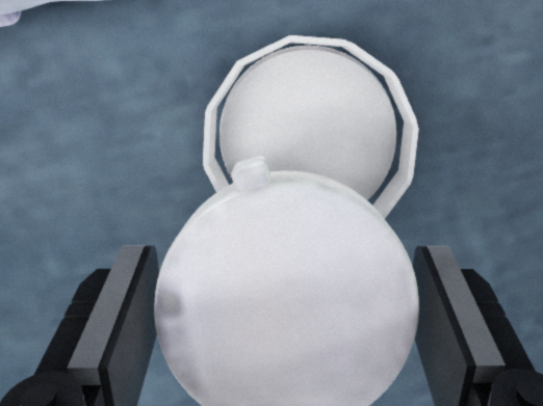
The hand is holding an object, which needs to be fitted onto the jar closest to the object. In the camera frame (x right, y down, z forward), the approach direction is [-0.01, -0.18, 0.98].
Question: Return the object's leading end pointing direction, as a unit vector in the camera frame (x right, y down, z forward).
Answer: [-0.03, -0.13, 0.99]
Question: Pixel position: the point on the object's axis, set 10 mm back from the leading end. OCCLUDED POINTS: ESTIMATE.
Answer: (287, 306)
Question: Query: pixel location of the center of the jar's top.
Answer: (310, 145)
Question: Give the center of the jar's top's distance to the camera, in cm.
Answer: 12.7 cm
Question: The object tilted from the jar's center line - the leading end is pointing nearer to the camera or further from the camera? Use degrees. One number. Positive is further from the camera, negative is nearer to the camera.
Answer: 2
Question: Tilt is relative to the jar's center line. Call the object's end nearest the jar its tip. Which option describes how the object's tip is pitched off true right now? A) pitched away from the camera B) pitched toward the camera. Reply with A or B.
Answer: A
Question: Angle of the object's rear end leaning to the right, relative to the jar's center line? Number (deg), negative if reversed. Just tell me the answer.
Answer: 1
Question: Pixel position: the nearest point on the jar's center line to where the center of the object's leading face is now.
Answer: (312, 155)
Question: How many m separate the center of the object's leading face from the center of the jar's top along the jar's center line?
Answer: Can't tell exactly when looking along the axis: probably 0.0040 to 0.0180 m. A look from the side would settle it.
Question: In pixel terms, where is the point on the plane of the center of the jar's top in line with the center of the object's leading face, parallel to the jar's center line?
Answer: (287, 266)
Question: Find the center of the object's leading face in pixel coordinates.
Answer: (286, 287)
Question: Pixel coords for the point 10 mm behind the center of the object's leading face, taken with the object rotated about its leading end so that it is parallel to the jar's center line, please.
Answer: (286, 308)
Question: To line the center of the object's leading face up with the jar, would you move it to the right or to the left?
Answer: right
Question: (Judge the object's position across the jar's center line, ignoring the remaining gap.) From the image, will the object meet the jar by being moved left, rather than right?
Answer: No
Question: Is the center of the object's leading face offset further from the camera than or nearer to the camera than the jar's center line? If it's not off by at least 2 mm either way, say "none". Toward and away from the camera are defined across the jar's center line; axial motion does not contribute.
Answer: further
